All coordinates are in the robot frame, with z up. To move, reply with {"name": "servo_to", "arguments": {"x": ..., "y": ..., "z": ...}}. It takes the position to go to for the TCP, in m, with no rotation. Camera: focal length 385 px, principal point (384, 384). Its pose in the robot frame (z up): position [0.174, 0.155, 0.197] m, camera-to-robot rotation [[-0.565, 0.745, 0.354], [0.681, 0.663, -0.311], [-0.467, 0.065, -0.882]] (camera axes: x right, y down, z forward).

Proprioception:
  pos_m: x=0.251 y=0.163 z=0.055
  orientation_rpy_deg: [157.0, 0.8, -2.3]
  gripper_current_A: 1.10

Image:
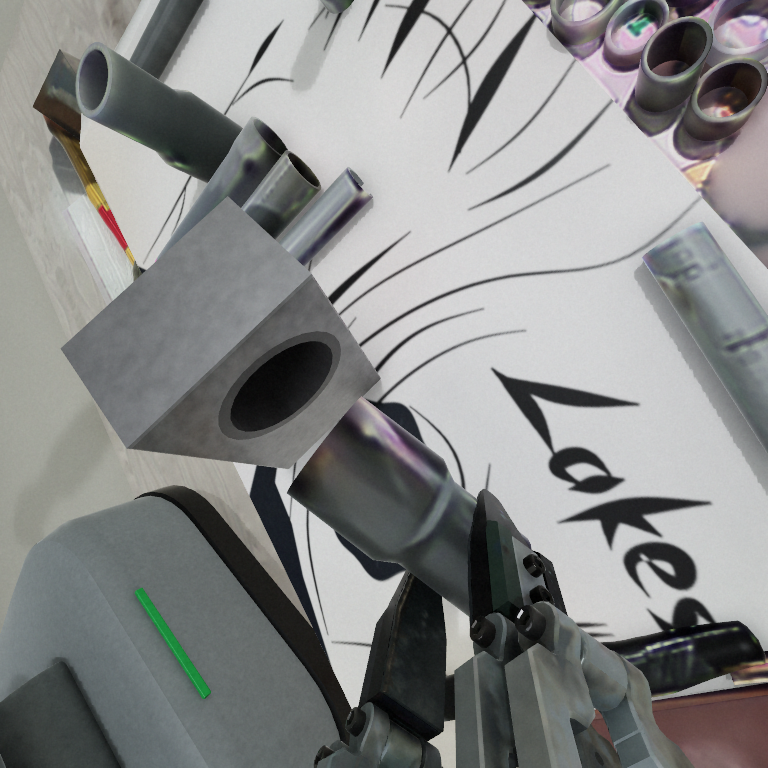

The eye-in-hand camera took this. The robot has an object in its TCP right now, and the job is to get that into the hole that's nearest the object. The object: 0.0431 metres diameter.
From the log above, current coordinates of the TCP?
x=0.251 y=0.163 z=0.055
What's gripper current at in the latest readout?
1.10 A
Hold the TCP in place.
{"name": "servo_to", "arguments": {"x": 0.251, "y": 0.163, "z": 0.055}}
